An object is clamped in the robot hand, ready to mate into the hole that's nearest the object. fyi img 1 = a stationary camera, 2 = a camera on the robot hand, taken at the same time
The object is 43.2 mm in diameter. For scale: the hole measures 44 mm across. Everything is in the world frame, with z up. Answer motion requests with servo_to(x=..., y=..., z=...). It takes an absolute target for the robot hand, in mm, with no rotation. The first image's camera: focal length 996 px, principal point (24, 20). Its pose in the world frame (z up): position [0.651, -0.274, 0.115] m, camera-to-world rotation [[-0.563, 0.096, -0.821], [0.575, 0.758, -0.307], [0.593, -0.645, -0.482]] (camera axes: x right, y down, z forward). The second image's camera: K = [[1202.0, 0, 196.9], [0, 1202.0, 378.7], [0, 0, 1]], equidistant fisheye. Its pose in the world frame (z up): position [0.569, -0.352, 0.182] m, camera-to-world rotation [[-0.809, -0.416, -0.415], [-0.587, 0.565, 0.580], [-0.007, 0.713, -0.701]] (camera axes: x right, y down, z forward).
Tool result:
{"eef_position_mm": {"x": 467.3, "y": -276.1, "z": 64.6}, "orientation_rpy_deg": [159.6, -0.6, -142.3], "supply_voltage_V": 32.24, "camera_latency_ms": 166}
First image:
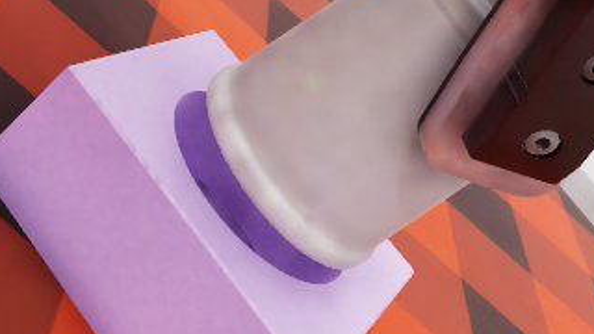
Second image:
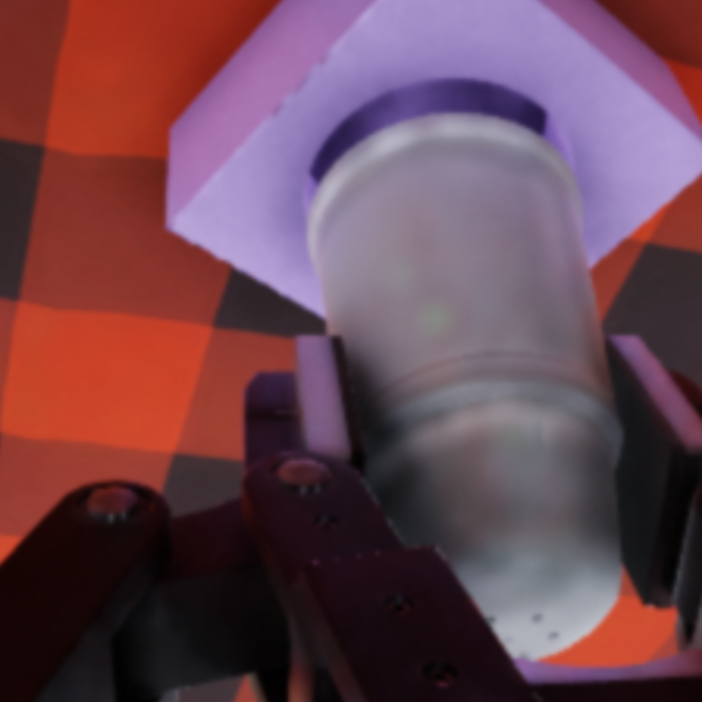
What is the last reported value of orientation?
[159.6, -0.6, -142.3]
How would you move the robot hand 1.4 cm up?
servo_to(x=467.3, y=-276.1, z=78.6)
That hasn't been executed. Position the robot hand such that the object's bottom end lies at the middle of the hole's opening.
servo_to(x=467.3, y=-276.7, z=59.0)
